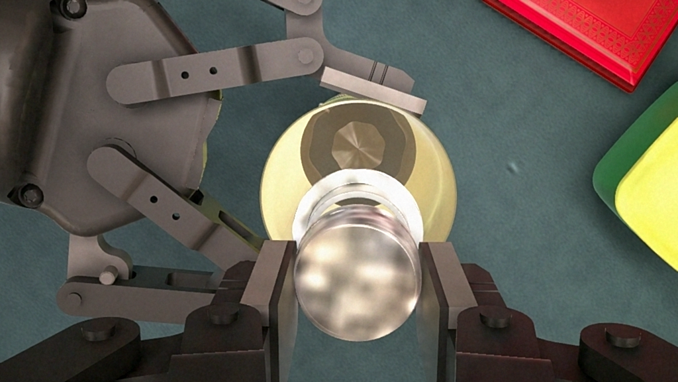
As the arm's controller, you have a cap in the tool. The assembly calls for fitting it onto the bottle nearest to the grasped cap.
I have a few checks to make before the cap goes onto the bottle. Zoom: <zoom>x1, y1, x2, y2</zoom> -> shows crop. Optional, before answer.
<zoom>200, 102, 480, 382</zoom>
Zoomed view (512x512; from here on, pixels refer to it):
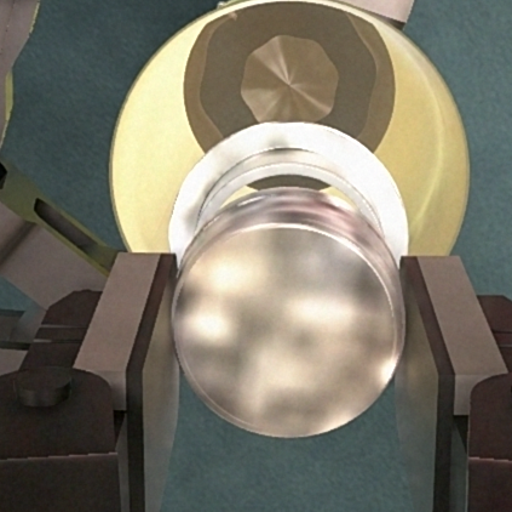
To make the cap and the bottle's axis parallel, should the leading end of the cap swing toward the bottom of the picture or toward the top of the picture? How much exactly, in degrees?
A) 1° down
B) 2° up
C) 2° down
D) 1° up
C
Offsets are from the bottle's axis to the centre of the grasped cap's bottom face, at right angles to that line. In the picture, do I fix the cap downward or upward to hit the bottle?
Fix it upward in the picture.
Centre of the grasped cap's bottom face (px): (288, 297)
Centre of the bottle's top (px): (288, 259)
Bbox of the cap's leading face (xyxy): [175, 186, 402, 404]
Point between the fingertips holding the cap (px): (287, 351)
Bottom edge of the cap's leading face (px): (287, 404)
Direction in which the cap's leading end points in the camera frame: [0.03, -0.21, 0.98]
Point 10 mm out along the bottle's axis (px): (289, 280)
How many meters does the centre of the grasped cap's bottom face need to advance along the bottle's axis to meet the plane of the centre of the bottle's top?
Can't tell exactly from nearly end-on: roughly 0.001 to 0.018 m. A side view would settle it.
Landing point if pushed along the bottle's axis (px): (288, 289)
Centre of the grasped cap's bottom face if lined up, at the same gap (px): (288, 266)
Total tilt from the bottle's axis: 2°
